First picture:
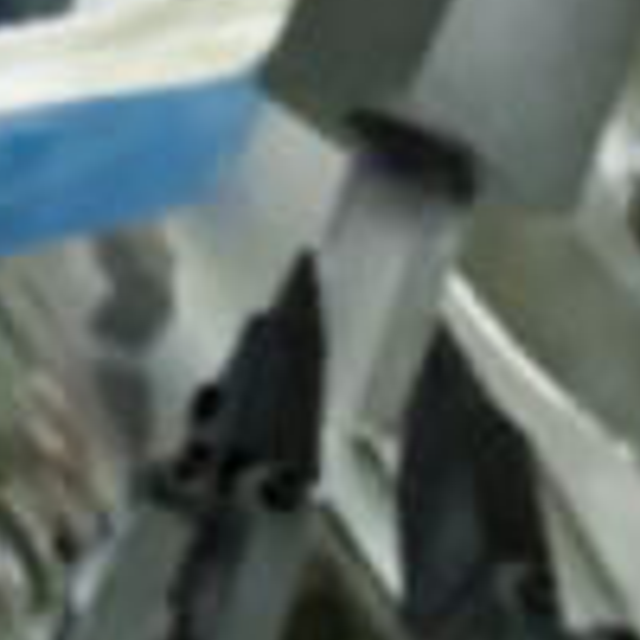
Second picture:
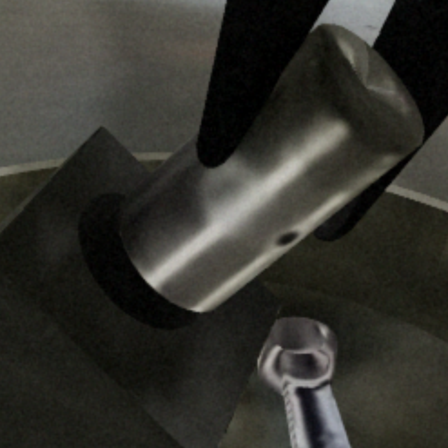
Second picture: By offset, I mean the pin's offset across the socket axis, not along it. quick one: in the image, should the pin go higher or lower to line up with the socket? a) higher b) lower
a
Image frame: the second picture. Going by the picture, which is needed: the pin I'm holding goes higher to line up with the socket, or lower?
higher
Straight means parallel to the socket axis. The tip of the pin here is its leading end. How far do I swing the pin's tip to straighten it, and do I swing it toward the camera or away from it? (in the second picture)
5°, away from the camera
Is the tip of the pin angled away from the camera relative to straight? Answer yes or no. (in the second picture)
no
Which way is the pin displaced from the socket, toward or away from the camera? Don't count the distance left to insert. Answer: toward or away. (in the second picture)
away
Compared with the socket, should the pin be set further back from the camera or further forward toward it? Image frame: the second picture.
Further forward
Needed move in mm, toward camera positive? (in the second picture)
2.6 mm
